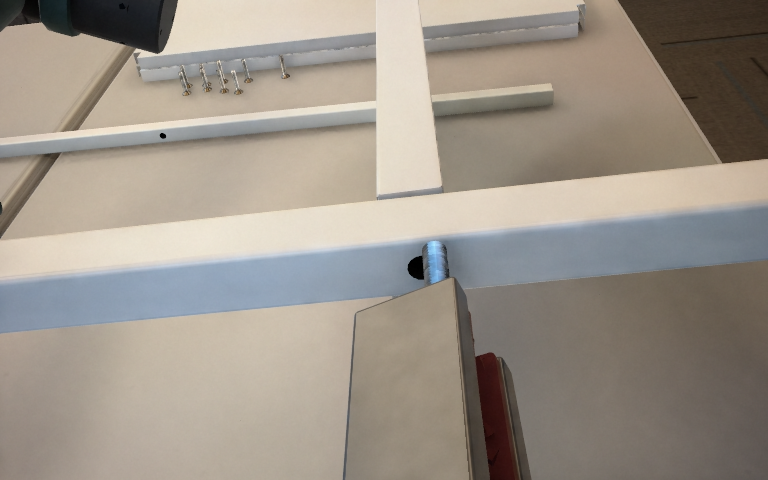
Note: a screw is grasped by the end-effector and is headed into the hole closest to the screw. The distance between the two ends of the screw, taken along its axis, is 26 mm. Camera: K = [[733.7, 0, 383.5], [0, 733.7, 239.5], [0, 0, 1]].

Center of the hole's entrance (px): (423, 267)
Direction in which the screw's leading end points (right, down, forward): [-0.01, -0.62, 0.79]
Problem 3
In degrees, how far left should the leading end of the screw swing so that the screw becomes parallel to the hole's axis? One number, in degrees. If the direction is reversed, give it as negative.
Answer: 0
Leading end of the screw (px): (434, 248)
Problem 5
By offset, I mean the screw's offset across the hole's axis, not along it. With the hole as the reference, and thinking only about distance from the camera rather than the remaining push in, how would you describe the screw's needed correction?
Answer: Further from the camera
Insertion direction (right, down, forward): [-0.01, -0.61, 0.79]
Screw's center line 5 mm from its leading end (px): (435, 265)
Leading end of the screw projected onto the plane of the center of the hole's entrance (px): (433, 243)
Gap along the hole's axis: 1.7 mm
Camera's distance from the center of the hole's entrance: 14.8 cm
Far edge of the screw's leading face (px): (434, 258)
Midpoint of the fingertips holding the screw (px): (435, 346)
